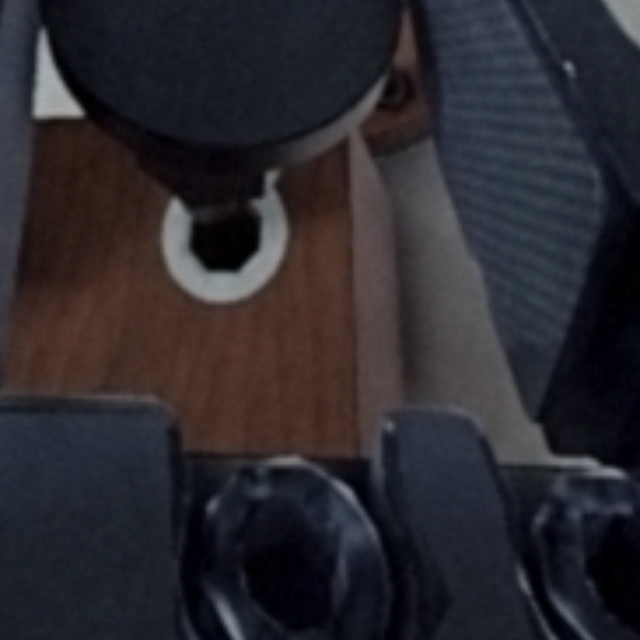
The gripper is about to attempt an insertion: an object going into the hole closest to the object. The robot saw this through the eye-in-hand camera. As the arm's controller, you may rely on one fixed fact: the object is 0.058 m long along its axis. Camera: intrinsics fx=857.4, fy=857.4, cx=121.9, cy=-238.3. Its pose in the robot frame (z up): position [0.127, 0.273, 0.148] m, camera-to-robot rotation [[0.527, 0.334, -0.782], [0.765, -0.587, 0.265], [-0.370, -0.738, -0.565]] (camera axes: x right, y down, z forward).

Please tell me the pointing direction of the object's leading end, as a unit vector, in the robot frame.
[-0.22, -0.25, -0.94]
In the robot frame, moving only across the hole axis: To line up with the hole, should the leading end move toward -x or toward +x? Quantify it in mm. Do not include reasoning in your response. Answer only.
+x, 1.7 mm
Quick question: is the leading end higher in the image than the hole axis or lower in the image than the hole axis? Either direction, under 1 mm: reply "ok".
higher
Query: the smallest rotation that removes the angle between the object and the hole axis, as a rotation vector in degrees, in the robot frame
[14, -13, 0]
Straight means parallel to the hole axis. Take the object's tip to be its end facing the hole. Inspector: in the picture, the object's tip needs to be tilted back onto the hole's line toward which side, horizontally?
Right
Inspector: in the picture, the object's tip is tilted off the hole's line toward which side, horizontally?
Left
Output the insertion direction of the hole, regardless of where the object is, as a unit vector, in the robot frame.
[0.00, 0.00, -1.00]
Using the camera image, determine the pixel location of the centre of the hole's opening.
(223, 229)
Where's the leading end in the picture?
(206, 199)
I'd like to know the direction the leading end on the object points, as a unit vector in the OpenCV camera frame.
[0.04, 0.77, 0.64]
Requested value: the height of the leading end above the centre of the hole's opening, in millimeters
6.8 mm
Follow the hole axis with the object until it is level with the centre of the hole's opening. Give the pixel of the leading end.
(220, 218)
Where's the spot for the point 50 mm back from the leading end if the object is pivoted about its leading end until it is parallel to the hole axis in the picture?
(77, 14)
